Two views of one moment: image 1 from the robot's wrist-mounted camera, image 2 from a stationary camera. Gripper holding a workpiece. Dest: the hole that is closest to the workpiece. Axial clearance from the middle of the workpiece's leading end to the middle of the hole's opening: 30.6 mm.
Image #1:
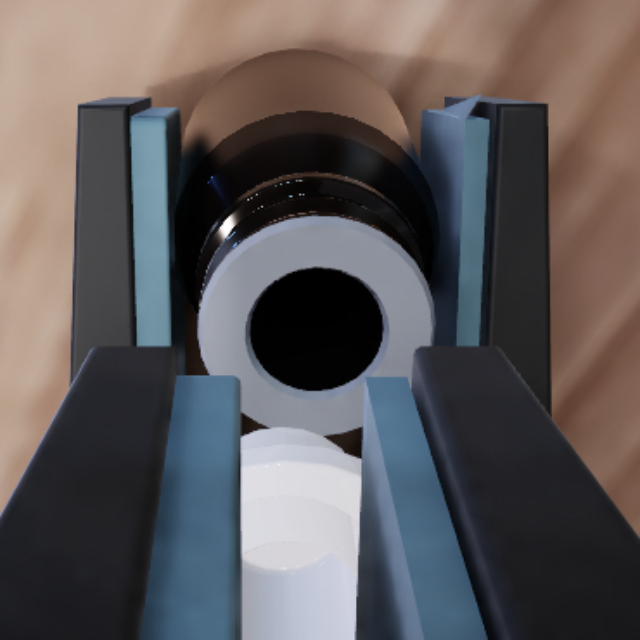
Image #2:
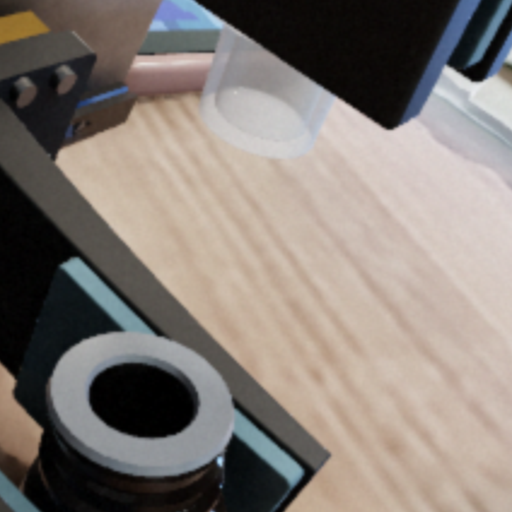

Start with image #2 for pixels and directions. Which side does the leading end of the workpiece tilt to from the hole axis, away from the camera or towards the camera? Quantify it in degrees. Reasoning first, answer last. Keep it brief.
If it were straight, the workpiece would be seen about 64° from end-on
It's seen about 62° from end-on
Its tail end leans 64 - 62 = 2° towards the camera, so its leading end points away from the camera
So: Away, 2°
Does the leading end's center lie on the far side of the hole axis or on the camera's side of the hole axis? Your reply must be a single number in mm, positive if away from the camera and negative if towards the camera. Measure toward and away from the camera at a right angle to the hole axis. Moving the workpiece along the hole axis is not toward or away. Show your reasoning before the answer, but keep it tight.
Image #2: leading end at (256, 124), hole at (142, 394)
Image #1: leading end at (281, 502), hole at (317, 335)
Let g be the gap along the axis, d the offset away from image #2's camera, and s the offset to the right in image #2
s ≈ 4.3 mm
In image #2 it looks 23.1 mm out along the axis: 0.71 g + 0.7 d - 0.02 s = 23.1
In image #1 it looks -3.4 mm across the axis (right is positive): -0.93 d - 0.37 s = -3.4
Solving: g = 30.7 mm, d = 1.9 mm
So: 1.9
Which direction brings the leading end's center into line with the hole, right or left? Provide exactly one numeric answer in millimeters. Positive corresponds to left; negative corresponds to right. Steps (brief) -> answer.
Leading end at (256, 124), hole at (142, 394)
Gap along the axis ≈ 30.6 mm
Pushed straight in, it lands at (186, 390)
Its miss has a component of 42.5 px right
Scale that way ≈ 9.99 px/mm
Offset = 42.5 / 9.99 = 4.3 mm
So: 4.3
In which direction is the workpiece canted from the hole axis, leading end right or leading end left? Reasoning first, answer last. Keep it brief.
Leading end at (256, 124)
10 mm back along its center line: (298, 17)
If it were straight, that would be at (290, 13)
The difference has a component of 8.5 px right
At about 12.81 px/mm, that's 8.5 / 12.81 = 0.7 mm
Its tail end leans asin(0.7 / 10) = 4° that way, so its leading end points left
So: Left
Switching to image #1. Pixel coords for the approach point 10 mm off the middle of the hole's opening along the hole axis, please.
(324, 390)
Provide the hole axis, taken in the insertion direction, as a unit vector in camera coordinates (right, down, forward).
[-0.02, -0.51, 0.86]
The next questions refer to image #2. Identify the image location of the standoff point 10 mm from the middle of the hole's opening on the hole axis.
(157, 318)
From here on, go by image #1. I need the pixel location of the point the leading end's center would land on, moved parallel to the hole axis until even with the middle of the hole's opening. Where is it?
(269, 303)
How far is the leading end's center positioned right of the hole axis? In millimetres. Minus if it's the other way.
-3.6
